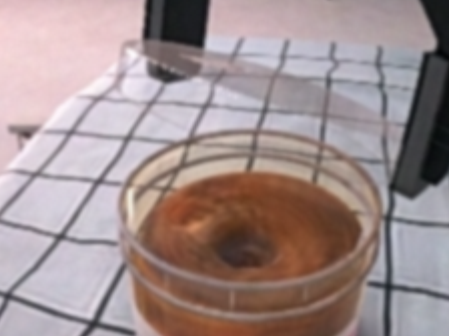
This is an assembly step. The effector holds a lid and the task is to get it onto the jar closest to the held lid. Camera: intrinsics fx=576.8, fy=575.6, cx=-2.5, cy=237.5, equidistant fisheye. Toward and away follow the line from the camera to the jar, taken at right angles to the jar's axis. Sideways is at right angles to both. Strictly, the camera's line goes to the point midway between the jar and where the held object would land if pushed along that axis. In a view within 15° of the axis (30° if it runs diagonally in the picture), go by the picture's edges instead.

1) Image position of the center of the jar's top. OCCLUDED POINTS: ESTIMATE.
(249, 192)

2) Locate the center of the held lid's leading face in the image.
(257, 120)

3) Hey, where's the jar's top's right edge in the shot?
(381, 194)

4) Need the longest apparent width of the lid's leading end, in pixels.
299

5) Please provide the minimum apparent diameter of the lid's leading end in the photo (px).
57

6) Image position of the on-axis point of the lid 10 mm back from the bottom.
(267, 87)

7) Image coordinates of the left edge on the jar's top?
(116, 191)

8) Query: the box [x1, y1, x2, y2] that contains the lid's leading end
[113, 74, 394, 186]

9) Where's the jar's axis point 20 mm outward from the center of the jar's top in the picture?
(247, 133)

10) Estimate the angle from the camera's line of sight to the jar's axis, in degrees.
56

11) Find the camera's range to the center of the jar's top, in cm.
17.9 cm

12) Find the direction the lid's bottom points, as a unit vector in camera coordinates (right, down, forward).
[-0.15, 0.87, 0.47]

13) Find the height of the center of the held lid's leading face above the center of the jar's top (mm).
23.0

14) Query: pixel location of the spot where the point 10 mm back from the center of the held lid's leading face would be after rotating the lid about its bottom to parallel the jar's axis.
(256, 88)

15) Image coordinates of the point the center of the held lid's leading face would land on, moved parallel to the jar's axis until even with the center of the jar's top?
(258, 187)

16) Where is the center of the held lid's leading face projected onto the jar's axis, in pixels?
(247, 124)

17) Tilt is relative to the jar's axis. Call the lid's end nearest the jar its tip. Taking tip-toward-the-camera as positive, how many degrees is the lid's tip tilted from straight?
16 degrees

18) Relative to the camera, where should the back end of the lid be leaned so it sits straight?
Toward the camera

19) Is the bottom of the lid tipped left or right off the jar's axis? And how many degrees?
19° left

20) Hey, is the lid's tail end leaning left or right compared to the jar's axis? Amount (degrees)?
19° right

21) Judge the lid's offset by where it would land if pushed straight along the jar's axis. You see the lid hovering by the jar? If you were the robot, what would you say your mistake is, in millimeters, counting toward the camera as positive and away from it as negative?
-2.4 mm

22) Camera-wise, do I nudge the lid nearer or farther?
nearer
